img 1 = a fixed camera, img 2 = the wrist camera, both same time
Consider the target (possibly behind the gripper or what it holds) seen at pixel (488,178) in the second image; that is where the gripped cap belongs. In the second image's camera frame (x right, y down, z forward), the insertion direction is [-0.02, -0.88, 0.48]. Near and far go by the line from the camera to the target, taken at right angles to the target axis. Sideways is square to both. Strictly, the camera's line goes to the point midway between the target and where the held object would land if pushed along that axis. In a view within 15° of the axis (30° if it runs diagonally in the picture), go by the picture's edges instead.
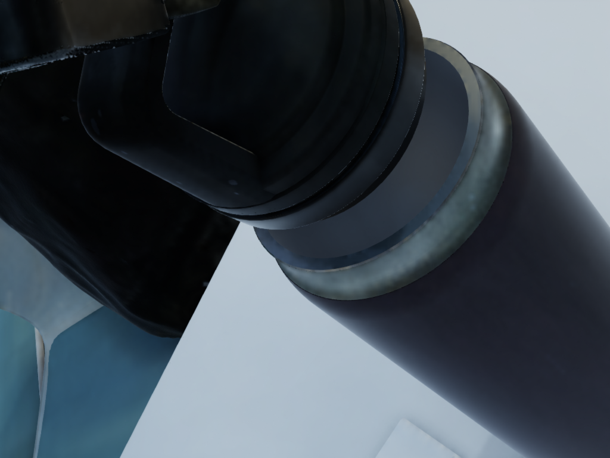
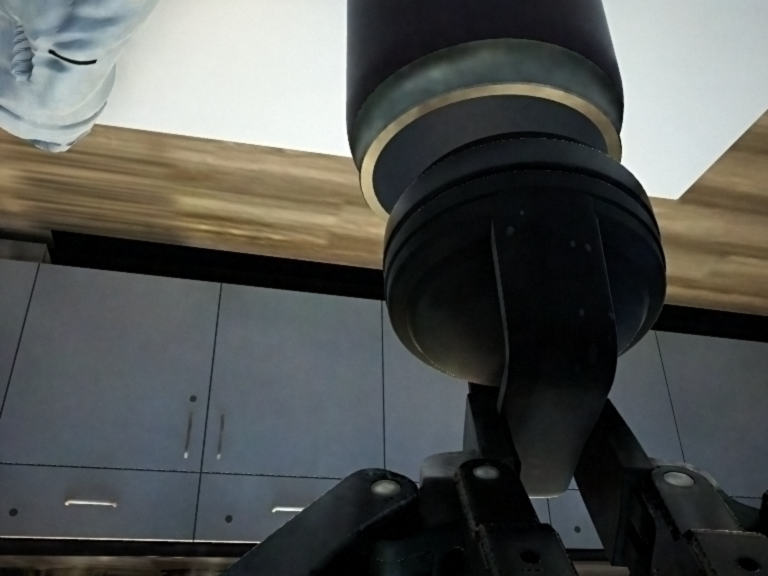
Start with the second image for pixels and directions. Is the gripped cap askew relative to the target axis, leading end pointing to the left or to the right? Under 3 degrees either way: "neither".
neither
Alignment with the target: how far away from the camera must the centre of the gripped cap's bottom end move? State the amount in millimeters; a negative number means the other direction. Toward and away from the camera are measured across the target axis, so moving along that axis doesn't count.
-8.1
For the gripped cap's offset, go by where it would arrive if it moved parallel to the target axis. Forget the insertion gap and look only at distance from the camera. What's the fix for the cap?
Move it toward the camera.
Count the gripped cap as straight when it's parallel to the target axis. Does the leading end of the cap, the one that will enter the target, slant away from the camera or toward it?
away
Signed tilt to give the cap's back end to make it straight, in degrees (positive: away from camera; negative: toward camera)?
+13°
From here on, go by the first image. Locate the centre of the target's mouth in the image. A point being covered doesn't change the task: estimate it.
[356, 147]
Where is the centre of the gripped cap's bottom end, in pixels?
[316, 104]
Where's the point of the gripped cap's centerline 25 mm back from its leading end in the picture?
[262, 69]
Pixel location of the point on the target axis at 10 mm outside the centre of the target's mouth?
[337, 128]
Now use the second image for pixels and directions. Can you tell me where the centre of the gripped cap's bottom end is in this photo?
[512, 227]
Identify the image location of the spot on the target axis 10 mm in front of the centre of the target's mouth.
[491, 205]
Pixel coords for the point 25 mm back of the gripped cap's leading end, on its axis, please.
[520, 289]
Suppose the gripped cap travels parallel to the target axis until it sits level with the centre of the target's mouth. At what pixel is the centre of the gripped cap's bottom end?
[508, 191]
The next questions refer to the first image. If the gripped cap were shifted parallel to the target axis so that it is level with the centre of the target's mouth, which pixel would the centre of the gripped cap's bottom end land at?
[342, 130]
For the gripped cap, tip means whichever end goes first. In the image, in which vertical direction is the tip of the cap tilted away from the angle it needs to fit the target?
Up
